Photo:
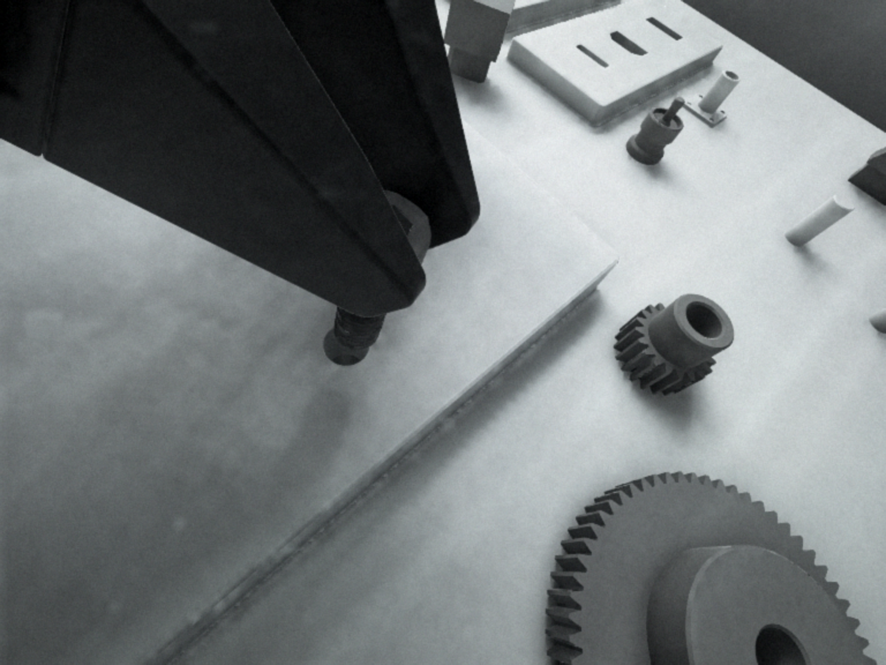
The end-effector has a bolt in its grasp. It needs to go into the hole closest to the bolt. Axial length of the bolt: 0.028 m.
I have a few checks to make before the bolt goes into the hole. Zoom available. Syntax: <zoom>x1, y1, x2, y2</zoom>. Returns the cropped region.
<zoom>330, 290, 460, 420</zoom>
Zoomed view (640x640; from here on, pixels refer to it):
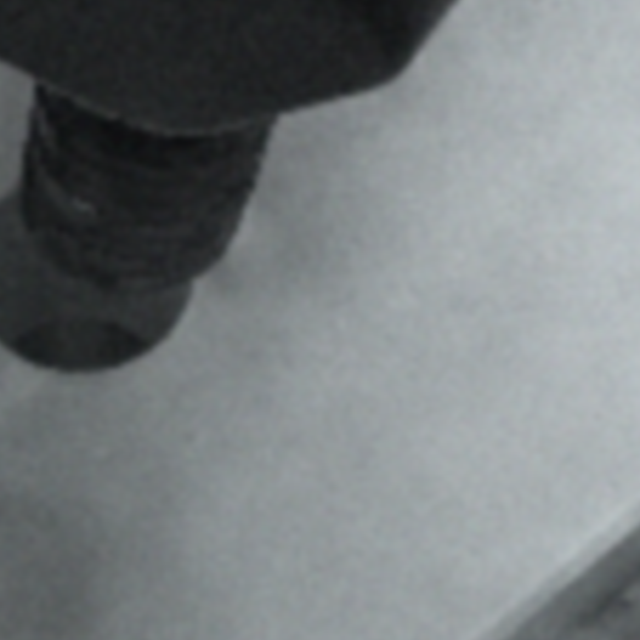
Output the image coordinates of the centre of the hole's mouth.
(81, 269)
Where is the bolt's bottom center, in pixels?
(130, 200)
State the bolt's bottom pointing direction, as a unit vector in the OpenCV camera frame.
[-0.29, 0.48, 0.83]
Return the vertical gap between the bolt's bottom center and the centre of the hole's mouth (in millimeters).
9
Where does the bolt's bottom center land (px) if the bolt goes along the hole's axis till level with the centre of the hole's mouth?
(123, 306)
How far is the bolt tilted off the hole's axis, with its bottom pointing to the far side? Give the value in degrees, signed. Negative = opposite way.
-0.4
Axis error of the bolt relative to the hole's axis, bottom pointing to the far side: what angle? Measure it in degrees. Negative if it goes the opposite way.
-0.4
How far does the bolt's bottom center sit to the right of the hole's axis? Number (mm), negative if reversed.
2
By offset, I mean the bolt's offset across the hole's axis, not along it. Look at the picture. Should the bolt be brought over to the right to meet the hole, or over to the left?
left
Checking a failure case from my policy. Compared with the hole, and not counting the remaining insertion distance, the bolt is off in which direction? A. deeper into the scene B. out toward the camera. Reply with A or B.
B
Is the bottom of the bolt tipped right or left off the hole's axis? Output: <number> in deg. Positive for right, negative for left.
-5.2
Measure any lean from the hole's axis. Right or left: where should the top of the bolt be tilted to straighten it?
left
